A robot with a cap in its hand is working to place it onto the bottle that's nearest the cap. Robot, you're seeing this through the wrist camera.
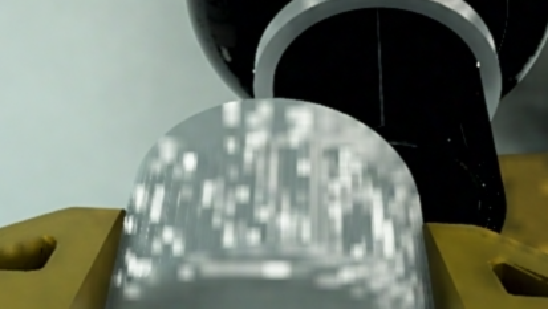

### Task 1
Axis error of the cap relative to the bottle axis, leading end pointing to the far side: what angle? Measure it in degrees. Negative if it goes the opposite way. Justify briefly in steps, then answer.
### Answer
Leading end at (273, 215)
10 mm back along its center line: (270, 296)
If it were straight, that would be at (270, 305)
The difference has a component of 8.1 px to the near side
At about 7.57 px/mm, that's 8.1 / 7.57 = 1.1 mm
Its back end leans asin(1.1 / 10) = 6° that way, so its leading end points to the far side
Final answer: 6

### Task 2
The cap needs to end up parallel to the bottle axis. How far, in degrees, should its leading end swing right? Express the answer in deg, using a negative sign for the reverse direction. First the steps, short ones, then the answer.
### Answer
Leading end at (273, 215)
10 mm back along its center line: (270, 296)
If it were straight, that would be at (270, 305)
The difference has a component of 0.8 px right
At about 11.62 px/mm, that's 0.8 / 11.62 = 0.1 mm
Its back end leans asin(0.1 / 10) = 1° that way, so its leading end points left
Final answer: 1

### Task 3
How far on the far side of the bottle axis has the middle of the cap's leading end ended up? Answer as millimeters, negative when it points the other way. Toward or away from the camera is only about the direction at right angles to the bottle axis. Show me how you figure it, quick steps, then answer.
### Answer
Leading end at (273, 215), bottle at (385, 212)
Gap along the axis ≈ 3.6 mm
Pushed straight on, it lands at (274, 186)
Its miss has a component of 25.6 px to the near side
Scale that way ≈ 7.18 px/mm
Offset = 25.6 / 7.18 = 3.6 mm
Final answer: -3.6
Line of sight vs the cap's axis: 42°
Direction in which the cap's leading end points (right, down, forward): [0.06, -0.45, 0.89]
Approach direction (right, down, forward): [0.06, -0.54, 0.84]
